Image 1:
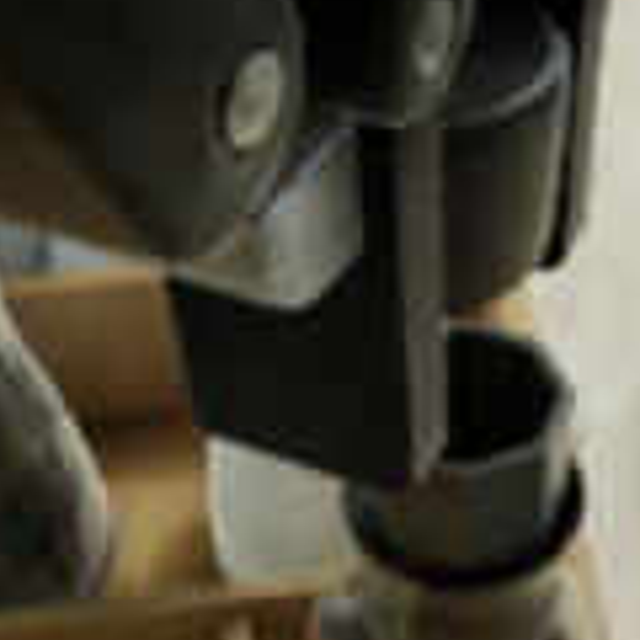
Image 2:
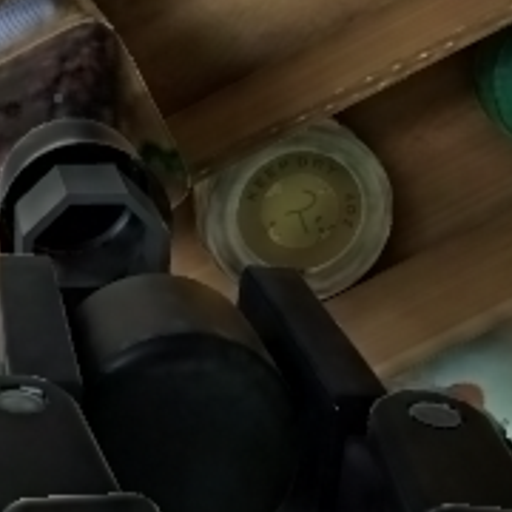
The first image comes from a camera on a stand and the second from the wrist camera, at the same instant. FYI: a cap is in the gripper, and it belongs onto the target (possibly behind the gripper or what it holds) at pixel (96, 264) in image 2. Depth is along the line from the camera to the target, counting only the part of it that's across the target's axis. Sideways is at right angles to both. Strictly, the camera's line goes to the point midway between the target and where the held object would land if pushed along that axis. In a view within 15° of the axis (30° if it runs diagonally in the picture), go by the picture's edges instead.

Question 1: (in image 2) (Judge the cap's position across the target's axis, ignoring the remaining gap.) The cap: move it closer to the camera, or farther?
Closer

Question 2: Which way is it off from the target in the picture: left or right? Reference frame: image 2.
Right

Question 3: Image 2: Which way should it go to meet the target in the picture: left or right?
Left

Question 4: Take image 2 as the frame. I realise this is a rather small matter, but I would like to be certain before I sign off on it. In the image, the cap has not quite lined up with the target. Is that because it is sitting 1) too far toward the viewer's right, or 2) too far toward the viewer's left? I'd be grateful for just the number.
1
